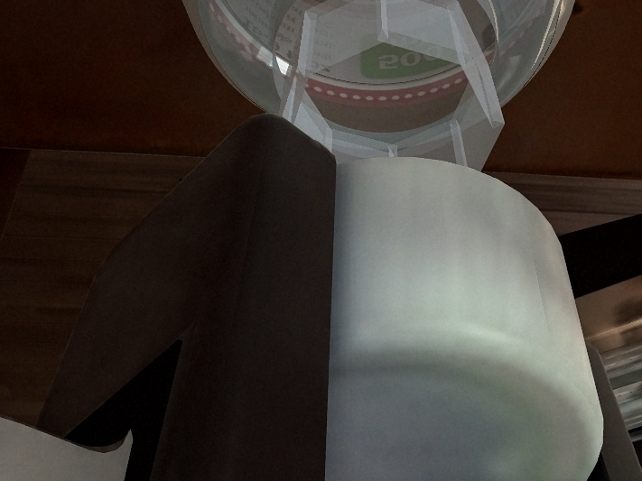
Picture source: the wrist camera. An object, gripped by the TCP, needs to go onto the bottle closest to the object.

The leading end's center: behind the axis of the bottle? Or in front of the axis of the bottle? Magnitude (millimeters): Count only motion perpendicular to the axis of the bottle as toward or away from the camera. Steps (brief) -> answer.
Leading end at (394, 289), bottle at (389, 131)
Gap along the axis ≈ 20.3 mm
Pushed straight on, it lands at (387, 151)
Its miss has a component of 20.1 px away from the viewer
Scale that way ≈ 7.48 px/mm
Offset = 20.1 / 7.48 = 2.7 mm
Answer: Behind, 2.7 mm
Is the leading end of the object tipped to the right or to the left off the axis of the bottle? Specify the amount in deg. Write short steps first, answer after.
Leading end at (394, 289)
10 mm back along its center line: (397, 387)
If it were straight, that would be at (399, 385)
The difference has a component of 2.4 px to the left
At about 13.02 px/mm, that's 2.4 / 13.02 = 0.2 mm
Its tail end leans asin(0.2 / 10) = 1° that way, so its leading end points to the right
Answer: Right, 1 deg
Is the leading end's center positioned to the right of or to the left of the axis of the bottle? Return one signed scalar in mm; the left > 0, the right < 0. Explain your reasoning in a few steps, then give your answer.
Leading end at (394, 289), bottle at (389, 131)
Gap along the axis ≈ 20.3 mm
Pushed straight on, it lands at (387, 151)
Its miss has a component of 2.5 px to the left
Scale that way ≈ 9.21 px/mm
Offset = 2.5 / 9.21 = 0.3 mm
Answer: +0.3
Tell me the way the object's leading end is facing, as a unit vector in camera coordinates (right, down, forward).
[-0.05, -0.59, 0.80]
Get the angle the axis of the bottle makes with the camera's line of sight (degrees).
35 deg
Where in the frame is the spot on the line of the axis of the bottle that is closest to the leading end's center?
(396, 267)
